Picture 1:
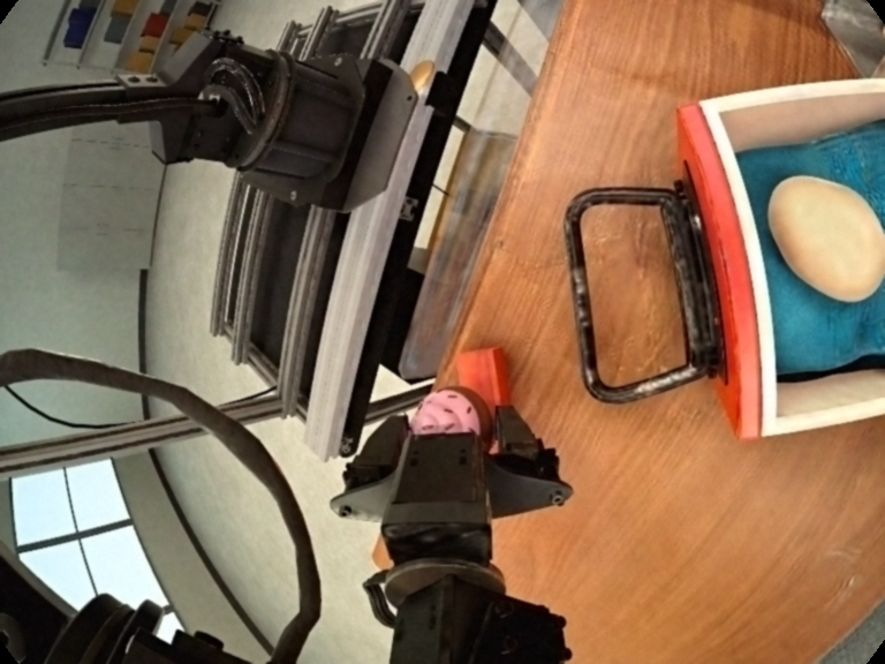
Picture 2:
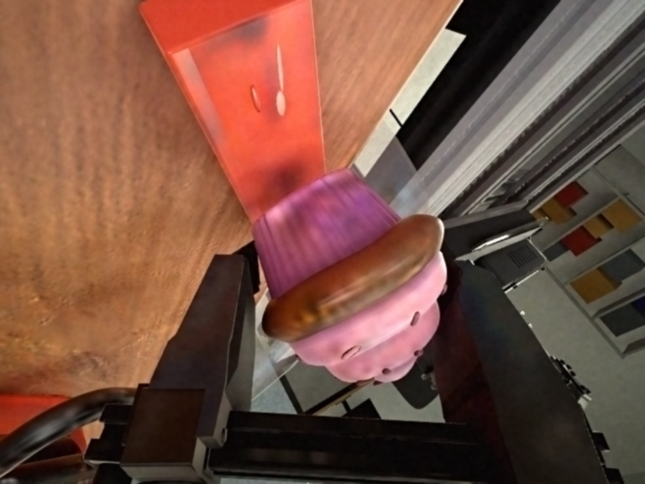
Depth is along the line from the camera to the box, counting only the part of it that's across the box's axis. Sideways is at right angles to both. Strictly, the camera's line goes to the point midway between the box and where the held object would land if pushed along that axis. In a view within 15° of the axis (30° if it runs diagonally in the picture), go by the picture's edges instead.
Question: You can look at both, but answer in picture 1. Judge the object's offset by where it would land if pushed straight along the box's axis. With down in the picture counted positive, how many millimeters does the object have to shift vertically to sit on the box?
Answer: -2.3 mm

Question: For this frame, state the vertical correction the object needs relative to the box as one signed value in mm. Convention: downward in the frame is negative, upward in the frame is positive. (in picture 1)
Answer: +2.3 mm

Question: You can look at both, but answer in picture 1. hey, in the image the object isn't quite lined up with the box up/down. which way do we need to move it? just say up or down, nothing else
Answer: up

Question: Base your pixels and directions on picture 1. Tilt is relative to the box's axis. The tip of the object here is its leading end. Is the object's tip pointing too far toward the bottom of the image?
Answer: Yes
